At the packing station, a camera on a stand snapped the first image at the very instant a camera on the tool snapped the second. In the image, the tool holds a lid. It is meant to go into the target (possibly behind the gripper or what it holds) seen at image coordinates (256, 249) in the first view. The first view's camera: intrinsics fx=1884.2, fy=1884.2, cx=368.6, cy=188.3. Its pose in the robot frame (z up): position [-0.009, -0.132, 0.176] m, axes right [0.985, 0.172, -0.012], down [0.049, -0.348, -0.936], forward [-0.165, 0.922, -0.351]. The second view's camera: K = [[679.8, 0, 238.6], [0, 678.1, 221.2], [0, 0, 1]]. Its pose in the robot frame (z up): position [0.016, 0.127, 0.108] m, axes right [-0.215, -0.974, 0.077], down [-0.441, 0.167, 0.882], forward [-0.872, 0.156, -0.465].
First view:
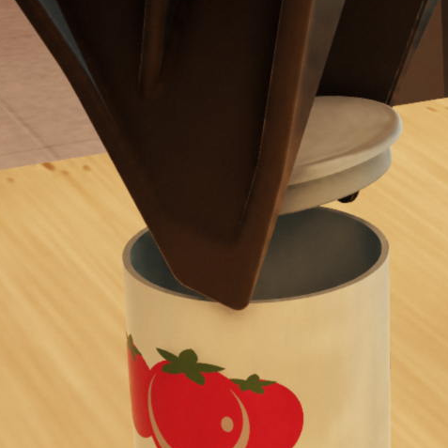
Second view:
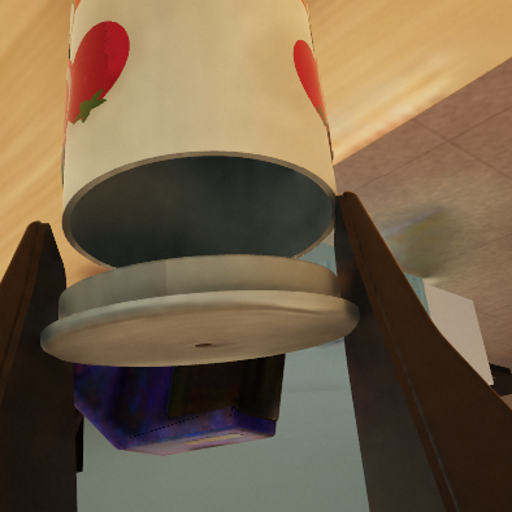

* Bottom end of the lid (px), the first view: [267, 178]
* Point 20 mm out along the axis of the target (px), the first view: [252, 135]
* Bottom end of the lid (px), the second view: [200, 294]
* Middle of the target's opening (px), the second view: [202, 227]
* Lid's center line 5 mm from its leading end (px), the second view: [202, 327]
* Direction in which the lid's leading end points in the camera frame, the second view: [-0.09, -0.94, 0.33]
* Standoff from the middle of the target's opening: 13 mm
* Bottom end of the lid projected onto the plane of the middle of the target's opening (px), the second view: [196, 221]
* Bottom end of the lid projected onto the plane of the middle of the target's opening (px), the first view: [270, 249]
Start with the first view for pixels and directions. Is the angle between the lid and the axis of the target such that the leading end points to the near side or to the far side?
Near side
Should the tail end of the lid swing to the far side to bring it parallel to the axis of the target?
No
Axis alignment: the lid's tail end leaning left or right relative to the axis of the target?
Left
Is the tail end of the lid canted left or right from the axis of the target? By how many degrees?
7.6 degrees left
